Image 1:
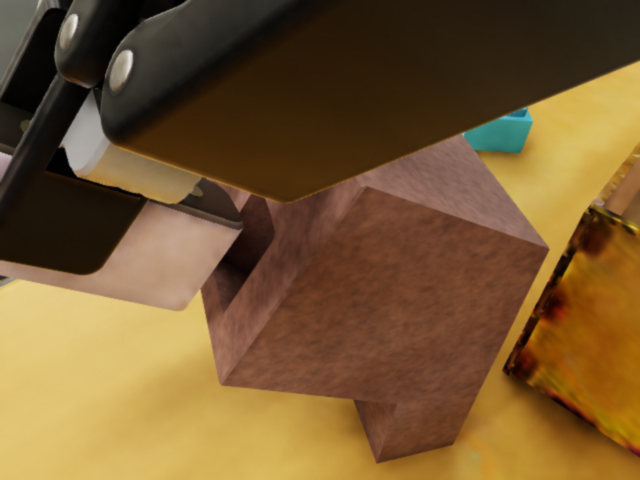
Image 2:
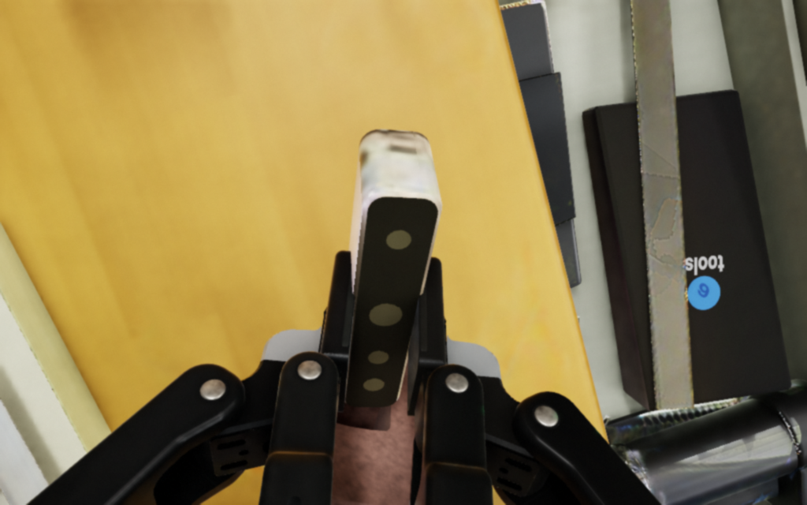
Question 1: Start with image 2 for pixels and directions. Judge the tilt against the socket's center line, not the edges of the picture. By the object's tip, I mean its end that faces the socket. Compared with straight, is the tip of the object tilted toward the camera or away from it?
The tip is tilted 9.1° away from the camera.
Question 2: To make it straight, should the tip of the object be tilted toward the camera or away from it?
The tip should be tilted 9.1° toward the camera.
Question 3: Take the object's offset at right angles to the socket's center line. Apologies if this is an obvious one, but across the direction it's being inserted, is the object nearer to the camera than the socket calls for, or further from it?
further
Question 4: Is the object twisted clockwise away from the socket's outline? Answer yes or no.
No
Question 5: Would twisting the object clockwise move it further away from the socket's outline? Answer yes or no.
No
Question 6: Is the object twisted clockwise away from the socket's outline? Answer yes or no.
No
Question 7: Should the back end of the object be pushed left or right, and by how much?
Right, 4.4°
